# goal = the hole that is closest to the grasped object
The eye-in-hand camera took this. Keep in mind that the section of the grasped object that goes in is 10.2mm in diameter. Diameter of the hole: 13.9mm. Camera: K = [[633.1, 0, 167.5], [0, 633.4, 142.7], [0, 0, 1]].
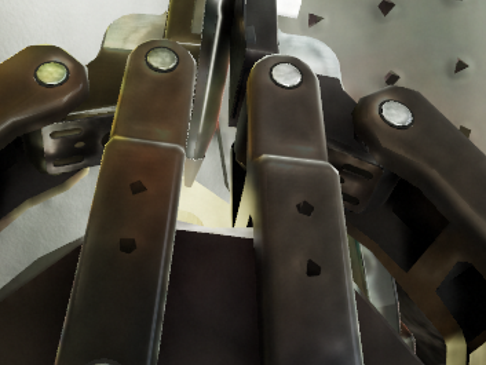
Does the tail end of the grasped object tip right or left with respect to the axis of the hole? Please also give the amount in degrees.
1° right

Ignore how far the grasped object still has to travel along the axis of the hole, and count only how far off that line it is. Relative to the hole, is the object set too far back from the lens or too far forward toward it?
Too far back from the lens, 2 mm.

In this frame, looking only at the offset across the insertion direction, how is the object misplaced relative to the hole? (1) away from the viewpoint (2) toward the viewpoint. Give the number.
1

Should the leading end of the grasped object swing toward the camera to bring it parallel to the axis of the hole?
No

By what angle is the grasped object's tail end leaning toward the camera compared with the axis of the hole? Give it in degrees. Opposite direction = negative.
-11

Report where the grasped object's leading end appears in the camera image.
(188, 185)

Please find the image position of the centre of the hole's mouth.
(179, 227)

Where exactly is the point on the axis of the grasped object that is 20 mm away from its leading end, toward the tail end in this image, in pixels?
(198, 119)

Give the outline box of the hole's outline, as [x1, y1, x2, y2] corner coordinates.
[155, 209, 204, 245]

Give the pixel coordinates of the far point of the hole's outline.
(182, 210)

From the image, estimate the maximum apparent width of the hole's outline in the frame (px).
49

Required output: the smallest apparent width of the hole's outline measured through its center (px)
35

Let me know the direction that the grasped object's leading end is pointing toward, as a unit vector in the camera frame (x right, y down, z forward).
[-0.12, 0.88, 0.46]

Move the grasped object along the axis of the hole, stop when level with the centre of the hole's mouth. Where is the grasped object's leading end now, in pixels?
(182, 221)
